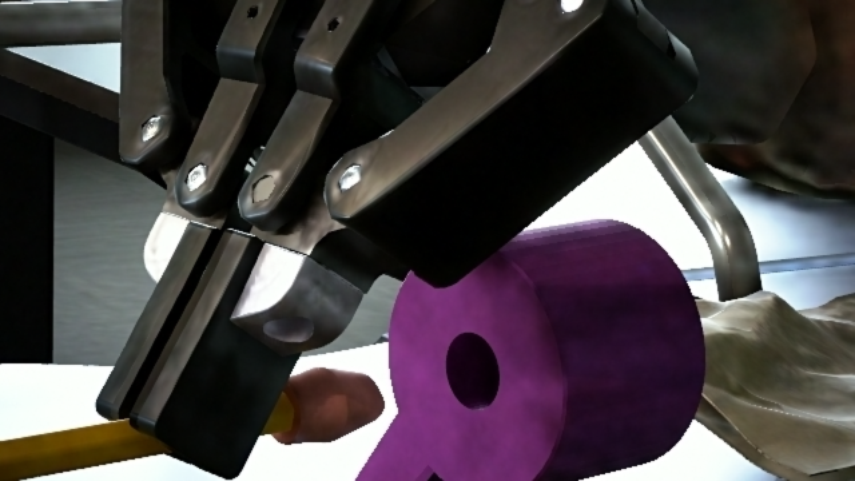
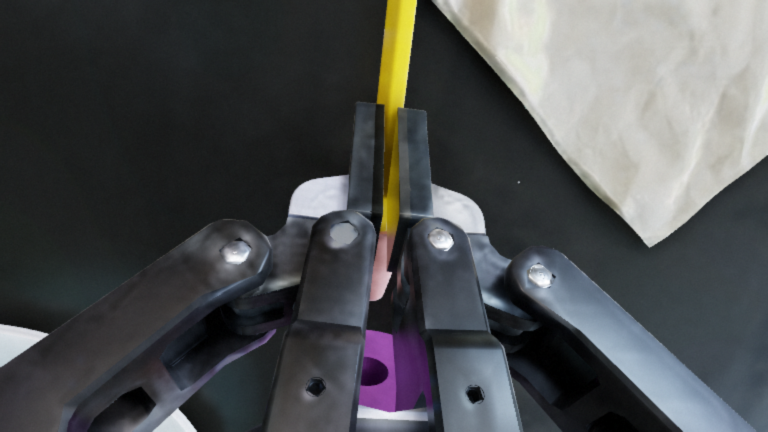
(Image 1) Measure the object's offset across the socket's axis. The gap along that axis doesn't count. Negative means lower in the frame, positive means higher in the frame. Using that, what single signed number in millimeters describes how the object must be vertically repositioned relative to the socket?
+1 mm
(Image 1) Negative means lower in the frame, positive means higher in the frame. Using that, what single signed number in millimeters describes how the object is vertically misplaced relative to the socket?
-1 mm
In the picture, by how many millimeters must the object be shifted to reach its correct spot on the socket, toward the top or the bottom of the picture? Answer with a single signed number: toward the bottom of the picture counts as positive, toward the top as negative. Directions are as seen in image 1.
-1 mm
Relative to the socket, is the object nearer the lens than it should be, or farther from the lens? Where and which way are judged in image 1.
Nearer
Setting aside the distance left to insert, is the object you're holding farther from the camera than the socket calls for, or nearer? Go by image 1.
Nearer
